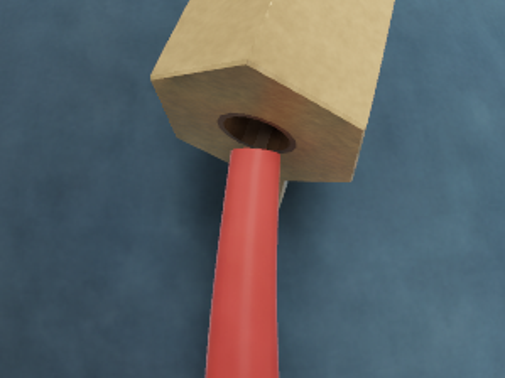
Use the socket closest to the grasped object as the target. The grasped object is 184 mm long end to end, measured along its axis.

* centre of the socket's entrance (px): [256, 134]
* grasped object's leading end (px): [255, 153]
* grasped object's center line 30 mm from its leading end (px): [241, 340]
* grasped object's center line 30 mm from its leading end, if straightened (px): [191, 333]
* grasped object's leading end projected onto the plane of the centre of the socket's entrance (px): [261, 136]

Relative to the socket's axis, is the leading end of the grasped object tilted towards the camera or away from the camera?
towards

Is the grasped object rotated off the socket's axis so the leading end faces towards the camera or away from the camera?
towards

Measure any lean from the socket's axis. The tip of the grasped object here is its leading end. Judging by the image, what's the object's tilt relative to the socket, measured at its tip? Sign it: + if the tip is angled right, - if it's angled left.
-15.1°

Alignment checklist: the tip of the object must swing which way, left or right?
right
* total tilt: 19.3°
